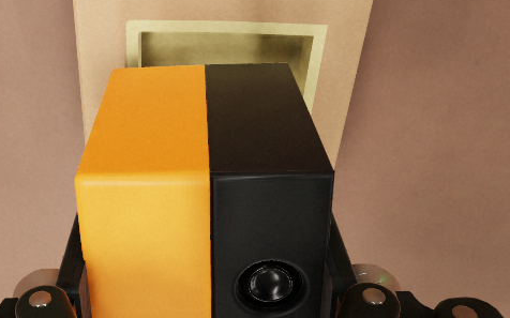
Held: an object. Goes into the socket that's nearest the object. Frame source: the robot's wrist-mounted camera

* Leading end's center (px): (201, 148)
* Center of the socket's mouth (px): (219, 110)
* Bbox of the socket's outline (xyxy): [137, 29, 314, 178]
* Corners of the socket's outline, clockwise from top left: (137, 29), (314, 35), (289, 178), (140, 173)
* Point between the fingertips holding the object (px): (202, 218)
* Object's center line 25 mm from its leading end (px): (202, 182)
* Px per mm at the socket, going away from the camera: 2.0
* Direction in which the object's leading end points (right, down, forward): [0.03, -0.40, 0.91]
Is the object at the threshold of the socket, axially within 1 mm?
No
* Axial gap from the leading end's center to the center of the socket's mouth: 18.9 mm
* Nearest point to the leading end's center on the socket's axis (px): (221, 139)
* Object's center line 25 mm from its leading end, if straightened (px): (202, 193)
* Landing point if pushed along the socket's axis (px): (201, 118)
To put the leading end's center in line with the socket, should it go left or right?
Right
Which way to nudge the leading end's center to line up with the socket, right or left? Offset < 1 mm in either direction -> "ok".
Right
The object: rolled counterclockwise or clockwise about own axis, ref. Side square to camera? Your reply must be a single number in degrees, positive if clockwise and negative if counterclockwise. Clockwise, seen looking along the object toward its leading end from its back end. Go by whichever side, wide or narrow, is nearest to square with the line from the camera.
0
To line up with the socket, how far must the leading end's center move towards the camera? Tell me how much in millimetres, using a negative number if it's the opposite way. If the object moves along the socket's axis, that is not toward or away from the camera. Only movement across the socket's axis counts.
3.9
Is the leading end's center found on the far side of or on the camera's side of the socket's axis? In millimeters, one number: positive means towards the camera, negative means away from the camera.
-3.9
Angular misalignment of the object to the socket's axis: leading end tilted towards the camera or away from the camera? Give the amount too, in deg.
11° away
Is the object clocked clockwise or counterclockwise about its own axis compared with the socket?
Counterclockwise
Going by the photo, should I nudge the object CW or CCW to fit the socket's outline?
Nudge it 3° CW.
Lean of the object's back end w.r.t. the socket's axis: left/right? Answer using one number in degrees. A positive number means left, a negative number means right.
-1
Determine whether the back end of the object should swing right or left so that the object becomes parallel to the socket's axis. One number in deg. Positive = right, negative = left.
-1
